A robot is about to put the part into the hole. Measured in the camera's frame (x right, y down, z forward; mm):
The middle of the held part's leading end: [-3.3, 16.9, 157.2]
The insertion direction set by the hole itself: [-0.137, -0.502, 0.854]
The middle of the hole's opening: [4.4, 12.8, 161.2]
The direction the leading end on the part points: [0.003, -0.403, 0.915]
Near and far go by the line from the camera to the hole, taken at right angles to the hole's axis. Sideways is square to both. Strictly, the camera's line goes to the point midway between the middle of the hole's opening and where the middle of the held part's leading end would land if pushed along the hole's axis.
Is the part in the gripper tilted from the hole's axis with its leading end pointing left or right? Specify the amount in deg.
right, 7°
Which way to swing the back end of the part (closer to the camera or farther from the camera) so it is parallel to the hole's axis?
farther
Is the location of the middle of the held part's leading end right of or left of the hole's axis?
left
